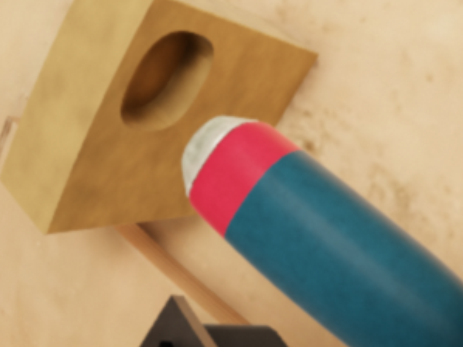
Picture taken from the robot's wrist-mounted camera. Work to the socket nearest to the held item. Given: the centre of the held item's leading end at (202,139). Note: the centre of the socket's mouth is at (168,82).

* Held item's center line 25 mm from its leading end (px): (266,195)
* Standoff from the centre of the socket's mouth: 23 mm
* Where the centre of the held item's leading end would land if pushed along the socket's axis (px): (152,96)
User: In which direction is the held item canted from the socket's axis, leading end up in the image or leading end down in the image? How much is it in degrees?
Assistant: 2° up
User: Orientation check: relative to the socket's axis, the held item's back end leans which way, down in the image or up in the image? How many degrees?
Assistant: 2° down
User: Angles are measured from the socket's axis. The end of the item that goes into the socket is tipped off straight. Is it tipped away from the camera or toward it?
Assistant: toward
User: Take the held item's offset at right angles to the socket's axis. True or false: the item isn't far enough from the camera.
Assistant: True
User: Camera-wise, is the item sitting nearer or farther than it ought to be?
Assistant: nearer
